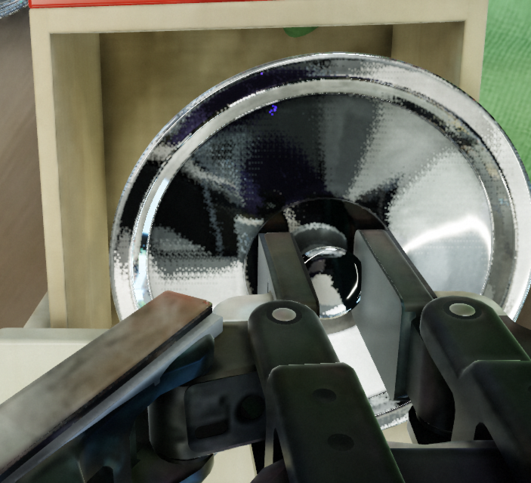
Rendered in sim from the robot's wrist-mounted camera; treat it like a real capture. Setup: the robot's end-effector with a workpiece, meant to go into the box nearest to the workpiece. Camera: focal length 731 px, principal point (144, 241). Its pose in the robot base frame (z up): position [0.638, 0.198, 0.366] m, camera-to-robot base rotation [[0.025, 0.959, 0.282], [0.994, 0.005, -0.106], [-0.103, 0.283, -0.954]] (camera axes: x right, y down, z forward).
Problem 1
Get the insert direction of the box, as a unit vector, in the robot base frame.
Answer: [0.00, 0.00, -1.00]
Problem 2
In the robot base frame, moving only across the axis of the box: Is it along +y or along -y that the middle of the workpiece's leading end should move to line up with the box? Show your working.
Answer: Move right ≈ -15.3 mm, along [-0.26, 0.97, 0.00]
Move to the far side ≈ -2.0 mm, along [0.97, 0.26, 0.00]
y: -15.3 × 0.97 + -2.0 × 0.26 = -15.4 mm
So: -y
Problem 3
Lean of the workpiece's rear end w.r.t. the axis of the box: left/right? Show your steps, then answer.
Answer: Leading end at (316, 263)
10 mm back along its center line: (325, 281)
If it were straight, that would be at (322, 277)
The difference has a component of 1.6 px right
At about 4.56 px/mm, that's 1.6 / 4.56 = 0.4 mm
Its rear end leans asin(0.4 / 10) = 2° that way, so its leading end points left
So: right
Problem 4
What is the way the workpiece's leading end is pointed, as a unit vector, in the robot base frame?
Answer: [-0.10, -0.06, -0.99]
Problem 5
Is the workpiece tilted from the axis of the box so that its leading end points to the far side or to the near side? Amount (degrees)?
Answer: near side, 6 deg
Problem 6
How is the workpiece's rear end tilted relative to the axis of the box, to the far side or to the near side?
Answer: far side
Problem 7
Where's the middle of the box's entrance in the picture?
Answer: (248, 243)
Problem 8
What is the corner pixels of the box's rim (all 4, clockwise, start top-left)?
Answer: (48, 32), (466, 19), (428, 433), (73, 423)
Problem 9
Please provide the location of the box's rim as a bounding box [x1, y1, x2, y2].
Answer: [48, 19, 466, 433]
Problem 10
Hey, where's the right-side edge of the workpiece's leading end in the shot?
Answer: (501, 216)
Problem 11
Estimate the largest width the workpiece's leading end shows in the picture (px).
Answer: 367 px
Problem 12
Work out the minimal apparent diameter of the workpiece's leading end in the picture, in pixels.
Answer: 326 px
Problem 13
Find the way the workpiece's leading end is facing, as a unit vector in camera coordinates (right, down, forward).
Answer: [0.04, -0.37, 0.93]
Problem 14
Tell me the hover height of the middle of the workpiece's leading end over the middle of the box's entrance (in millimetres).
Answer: 22.8 mm
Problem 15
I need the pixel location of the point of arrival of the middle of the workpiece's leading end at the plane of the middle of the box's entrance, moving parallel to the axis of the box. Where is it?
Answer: (306, 236)
